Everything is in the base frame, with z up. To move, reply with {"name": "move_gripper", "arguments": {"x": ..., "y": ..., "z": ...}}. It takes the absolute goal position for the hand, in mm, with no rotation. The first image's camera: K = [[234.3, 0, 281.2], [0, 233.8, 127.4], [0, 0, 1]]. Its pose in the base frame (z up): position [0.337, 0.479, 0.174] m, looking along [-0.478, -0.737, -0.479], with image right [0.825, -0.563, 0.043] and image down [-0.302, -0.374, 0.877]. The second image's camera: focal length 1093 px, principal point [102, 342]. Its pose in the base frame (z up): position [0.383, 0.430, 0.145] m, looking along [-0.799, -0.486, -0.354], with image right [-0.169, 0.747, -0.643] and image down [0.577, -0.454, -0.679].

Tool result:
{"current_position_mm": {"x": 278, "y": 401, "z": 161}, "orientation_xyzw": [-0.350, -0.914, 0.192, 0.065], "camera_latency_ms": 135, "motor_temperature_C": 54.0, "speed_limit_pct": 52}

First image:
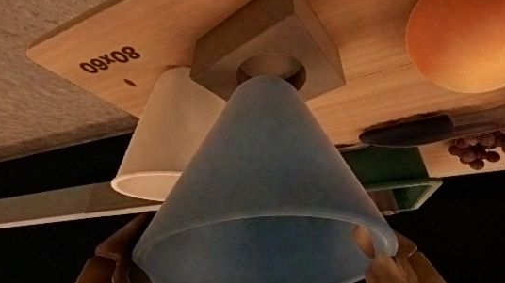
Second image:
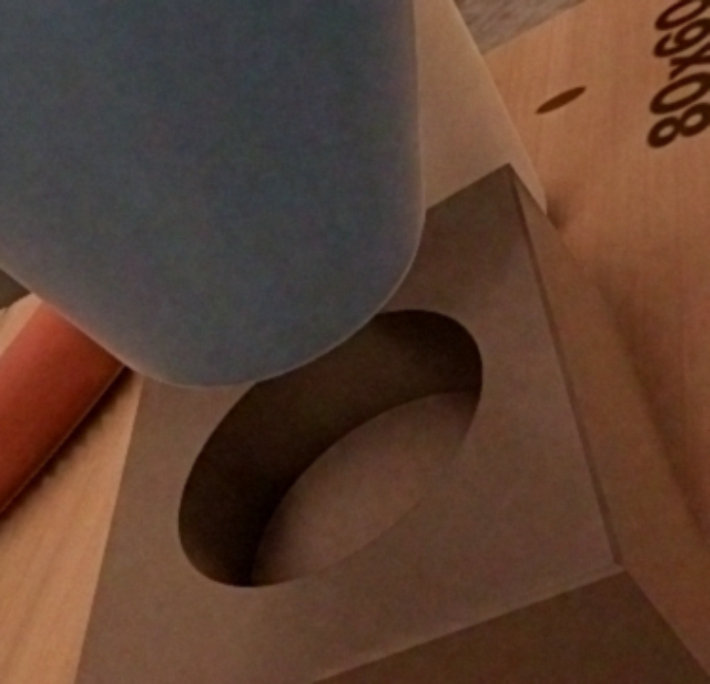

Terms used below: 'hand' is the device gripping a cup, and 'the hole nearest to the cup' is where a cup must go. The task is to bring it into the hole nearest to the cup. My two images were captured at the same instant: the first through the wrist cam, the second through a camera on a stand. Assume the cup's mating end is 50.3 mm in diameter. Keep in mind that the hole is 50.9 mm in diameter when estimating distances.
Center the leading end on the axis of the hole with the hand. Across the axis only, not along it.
{"name": "move_gripper", "arguments": {"x": 274, "y": 389, "z": 161}}

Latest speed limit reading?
52%

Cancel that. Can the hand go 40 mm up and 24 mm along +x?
{"name": "move_gripper", "arguments": {"x": 302, "y": 401, "z": 201}}
